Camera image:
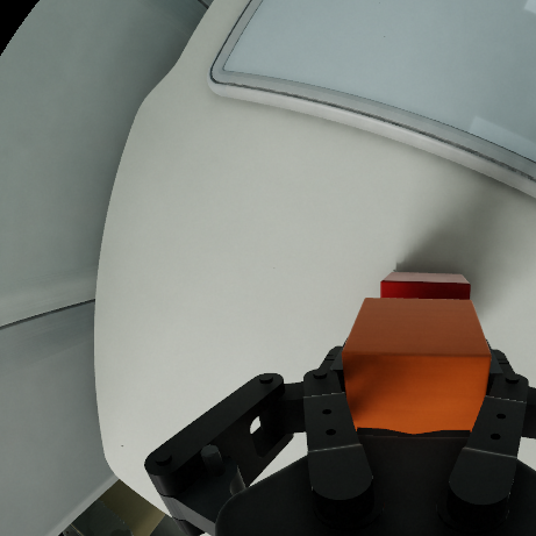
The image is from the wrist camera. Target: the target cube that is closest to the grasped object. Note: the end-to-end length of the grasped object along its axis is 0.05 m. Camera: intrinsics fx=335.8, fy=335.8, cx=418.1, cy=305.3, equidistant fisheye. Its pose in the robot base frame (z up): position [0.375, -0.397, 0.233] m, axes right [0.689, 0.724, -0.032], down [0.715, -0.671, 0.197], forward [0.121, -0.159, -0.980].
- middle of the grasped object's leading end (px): [417, 345]
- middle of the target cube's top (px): [424, 326]
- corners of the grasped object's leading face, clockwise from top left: [364, 296], [472, 298], [464, 386], [369, 384]
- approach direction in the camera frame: [0.03, -0.20, 0.98]
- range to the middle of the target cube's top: 18.8 cm
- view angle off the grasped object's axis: 30 degrees
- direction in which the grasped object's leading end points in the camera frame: [0.01, -0.39, 0.92]
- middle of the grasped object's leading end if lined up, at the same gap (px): [423, 339]
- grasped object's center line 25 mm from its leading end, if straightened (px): [415, 363]

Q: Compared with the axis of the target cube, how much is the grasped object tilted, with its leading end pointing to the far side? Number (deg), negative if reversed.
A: -11

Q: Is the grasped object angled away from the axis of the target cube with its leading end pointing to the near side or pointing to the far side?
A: near side

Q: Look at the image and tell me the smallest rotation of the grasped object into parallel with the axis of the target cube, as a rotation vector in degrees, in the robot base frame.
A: [-7, -9, 0]

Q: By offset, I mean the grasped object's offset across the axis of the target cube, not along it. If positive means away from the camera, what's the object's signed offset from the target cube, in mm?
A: +3 mm

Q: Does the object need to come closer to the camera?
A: Yes.

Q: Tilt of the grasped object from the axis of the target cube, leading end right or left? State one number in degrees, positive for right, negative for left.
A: -2

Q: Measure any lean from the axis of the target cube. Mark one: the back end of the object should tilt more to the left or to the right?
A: left

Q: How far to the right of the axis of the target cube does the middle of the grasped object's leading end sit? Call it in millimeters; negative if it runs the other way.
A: -3

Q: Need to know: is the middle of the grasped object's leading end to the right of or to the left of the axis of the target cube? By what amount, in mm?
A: 3 mm left

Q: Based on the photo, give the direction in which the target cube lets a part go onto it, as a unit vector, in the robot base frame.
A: [0.00, 0.00, -1.00]

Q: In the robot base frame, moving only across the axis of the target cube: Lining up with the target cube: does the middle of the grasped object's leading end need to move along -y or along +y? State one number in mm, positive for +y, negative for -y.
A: 4

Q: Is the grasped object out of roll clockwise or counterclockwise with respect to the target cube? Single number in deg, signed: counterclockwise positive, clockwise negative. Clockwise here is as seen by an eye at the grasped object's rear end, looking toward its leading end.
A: 0
